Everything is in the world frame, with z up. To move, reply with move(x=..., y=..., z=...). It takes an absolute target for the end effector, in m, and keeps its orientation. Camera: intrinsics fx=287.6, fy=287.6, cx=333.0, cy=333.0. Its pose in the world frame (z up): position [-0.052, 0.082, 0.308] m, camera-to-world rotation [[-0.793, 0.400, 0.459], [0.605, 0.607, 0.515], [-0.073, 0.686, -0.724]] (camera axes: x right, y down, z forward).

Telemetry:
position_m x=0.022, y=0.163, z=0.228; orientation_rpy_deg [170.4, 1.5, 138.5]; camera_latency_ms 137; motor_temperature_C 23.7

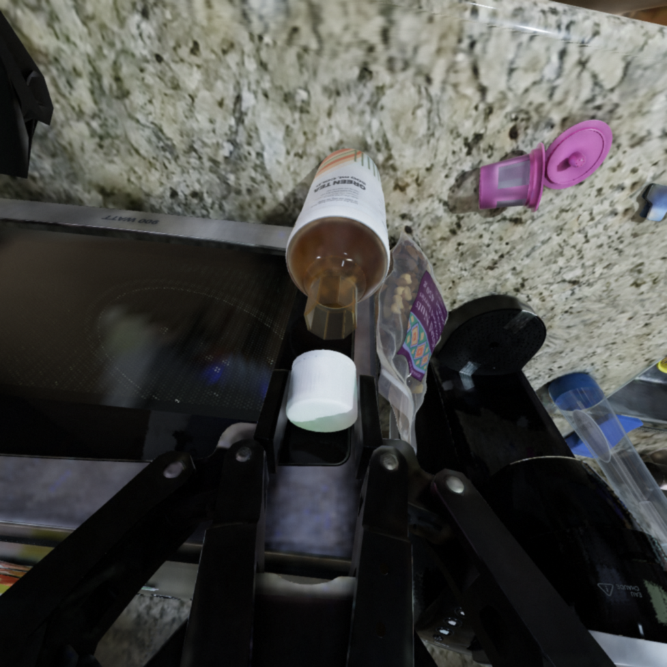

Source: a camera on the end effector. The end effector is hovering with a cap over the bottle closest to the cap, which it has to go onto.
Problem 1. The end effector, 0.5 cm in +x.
move(x=0.027, y=0.163, z=0.228)
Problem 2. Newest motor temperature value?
23.7 C
